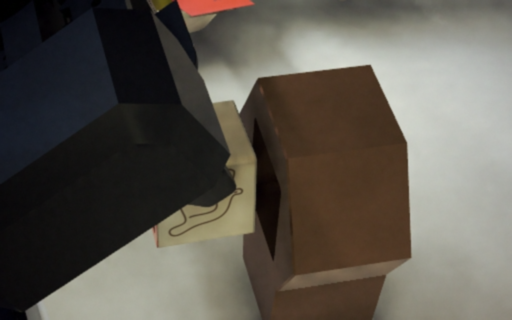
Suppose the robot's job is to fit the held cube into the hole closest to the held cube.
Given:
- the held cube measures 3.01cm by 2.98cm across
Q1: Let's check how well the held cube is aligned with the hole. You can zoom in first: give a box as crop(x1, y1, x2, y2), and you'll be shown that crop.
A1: crop(90, 10, 400, 320)
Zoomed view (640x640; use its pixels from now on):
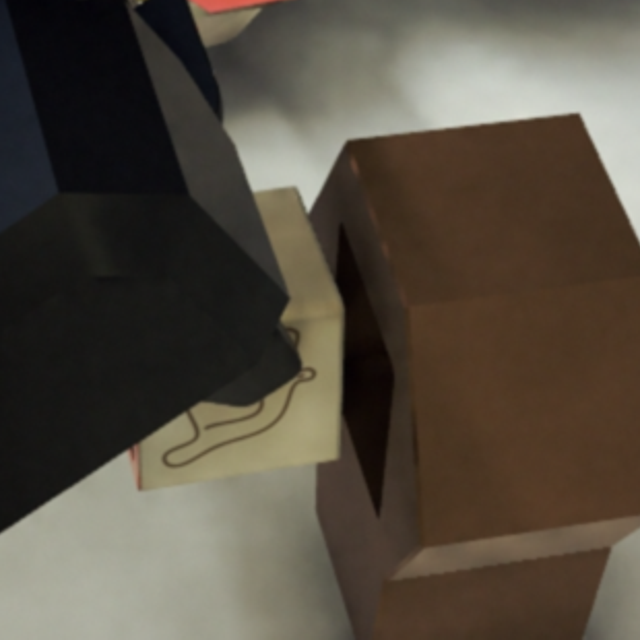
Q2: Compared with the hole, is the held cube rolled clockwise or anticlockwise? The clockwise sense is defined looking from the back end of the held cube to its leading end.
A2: anticlockwise
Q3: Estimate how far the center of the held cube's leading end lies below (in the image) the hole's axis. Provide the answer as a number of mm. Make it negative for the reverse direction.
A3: -8.0
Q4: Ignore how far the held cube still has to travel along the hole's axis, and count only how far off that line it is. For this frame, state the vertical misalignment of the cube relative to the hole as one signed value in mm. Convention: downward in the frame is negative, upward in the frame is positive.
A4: +8.0 mm
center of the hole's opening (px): [359, 370]
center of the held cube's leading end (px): [318, 321]
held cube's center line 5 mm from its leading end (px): [285, 326]
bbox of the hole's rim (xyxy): [328, 217, 395, 523]
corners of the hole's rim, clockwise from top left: [340, 217], [395, 371], [379, 523], [328, 369]
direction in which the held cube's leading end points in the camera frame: [0.97, -0.14, 0.21]
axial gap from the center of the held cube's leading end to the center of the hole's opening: 5.7 mm
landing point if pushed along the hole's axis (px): [355, 317]
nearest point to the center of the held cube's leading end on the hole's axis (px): [322, 375]
